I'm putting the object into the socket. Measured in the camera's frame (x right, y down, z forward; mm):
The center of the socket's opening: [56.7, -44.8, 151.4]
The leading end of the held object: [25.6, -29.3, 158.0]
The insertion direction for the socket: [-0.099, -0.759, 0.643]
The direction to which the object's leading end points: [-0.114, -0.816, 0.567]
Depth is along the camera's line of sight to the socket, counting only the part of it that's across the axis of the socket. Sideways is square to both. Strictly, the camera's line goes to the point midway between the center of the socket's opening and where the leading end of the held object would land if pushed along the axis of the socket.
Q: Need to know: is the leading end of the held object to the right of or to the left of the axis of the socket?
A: left
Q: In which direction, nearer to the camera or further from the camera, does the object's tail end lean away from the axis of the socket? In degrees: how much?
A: further, 5°
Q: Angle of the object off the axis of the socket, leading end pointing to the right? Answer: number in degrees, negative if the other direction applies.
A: 2
